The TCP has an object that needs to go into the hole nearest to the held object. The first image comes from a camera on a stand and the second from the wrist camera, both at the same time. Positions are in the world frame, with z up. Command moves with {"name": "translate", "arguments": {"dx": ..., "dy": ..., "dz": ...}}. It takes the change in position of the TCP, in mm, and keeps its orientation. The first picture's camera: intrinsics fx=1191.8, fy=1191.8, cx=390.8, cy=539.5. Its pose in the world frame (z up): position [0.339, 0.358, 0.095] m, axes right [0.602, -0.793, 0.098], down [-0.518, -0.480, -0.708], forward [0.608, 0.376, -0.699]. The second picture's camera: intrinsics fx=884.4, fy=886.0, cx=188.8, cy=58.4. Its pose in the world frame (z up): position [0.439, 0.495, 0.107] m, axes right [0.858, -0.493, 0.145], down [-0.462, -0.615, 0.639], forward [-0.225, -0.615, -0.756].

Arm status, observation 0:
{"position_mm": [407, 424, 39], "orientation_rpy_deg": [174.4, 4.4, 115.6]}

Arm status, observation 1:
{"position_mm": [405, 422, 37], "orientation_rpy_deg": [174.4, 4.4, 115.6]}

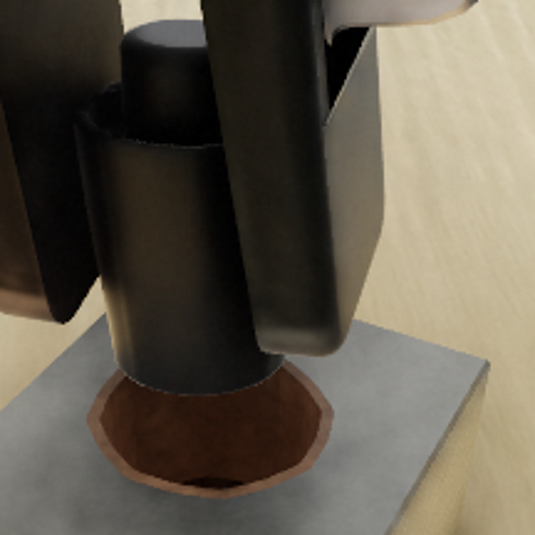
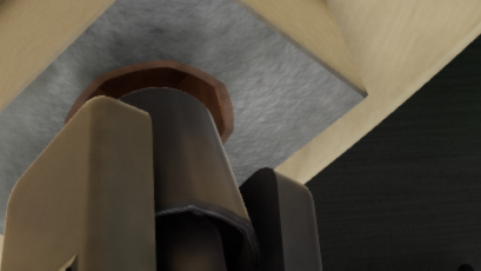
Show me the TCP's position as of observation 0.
[407, 424, 39]
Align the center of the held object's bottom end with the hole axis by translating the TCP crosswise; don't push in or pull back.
{"name": "translate", "arguments": {"dx": -1, "dy": -3, "dz": 0}}
